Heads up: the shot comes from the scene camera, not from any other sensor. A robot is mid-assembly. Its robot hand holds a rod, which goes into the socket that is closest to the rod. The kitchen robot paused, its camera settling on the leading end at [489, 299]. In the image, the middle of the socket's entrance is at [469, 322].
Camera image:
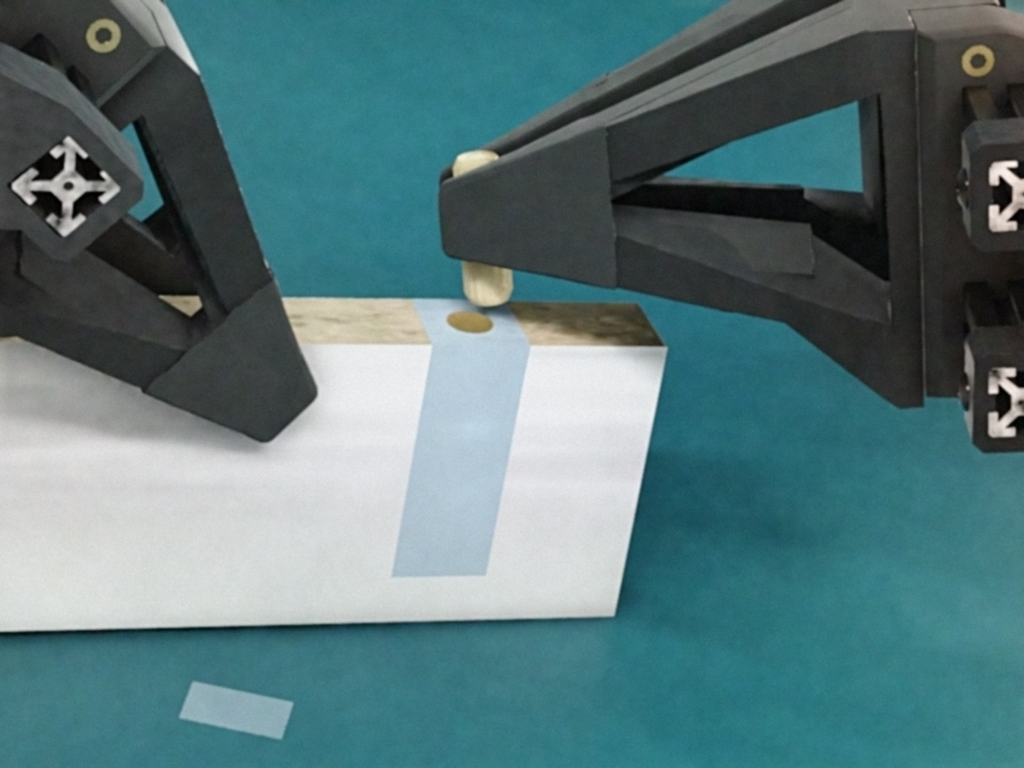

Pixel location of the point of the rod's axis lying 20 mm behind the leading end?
[479, 184]

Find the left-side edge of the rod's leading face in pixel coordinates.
[465, 300]

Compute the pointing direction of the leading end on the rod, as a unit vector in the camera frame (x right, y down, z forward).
[0.08, 0.93, 0.36]

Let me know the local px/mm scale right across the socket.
6.0

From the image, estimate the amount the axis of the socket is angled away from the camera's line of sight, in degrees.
63°

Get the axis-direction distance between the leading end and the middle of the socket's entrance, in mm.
3 mm

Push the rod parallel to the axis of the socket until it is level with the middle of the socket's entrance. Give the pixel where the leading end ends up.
[487, 314]

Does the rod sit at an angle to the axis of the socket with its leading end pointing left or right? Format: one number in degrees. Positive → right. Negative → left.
13

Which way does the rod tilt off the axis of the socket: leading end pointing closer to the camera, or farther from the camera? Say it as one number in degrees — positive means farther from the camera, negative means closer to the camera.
-6

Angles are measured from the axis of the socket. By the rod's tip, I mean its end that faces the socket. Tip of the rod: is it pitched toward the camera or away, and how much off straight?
Toward, 6°

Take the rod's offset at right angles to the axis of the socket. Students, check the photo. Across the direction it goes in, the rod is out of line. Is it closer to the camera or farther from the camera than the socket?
Farther

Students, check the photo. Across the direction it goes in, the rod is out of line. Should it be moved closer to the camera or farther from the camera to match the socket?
Closer

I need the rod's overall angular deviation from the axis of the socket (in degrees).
14°
